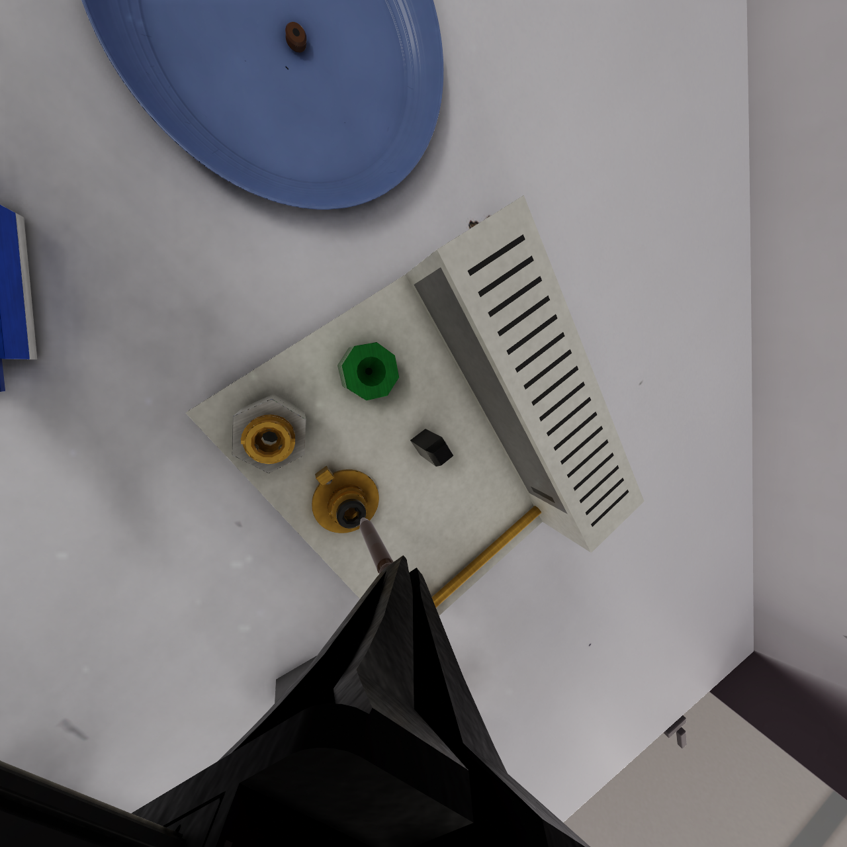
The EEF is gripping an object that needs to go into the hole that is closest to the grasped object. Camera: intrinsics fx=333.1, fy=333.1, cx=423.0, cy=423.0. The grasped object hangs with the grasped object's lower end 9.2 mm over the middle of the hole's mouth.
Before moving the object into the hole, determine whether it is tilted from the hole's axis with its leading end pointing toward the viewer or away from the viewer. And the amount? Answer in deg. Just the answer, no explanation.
5.5° away
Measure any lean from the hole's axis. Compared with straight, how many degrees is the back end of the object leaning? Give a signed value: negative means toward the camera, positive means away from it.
-5.5°
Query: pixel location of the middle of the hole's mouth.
(351, 515)
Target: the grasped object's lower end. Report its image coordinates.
(363, 520)
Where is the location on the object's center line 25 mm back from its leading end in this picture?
(371, 536)
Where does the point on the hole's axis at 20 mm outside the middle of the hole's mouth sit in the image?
(357, 530)
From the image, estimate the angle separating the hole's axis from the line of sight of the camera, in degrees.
26.4
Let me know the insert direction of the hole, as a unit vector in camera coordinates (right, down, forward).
[-0.36, -0.17, 0.92]
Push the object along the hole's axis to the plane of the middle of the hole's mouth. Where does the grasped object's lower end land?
(360, 513)
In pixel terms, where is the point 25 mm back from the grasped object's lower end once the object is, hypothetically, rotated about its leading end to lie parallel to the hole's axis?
(372, 540)
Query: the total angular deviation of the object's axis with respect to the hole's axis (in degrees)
5.5
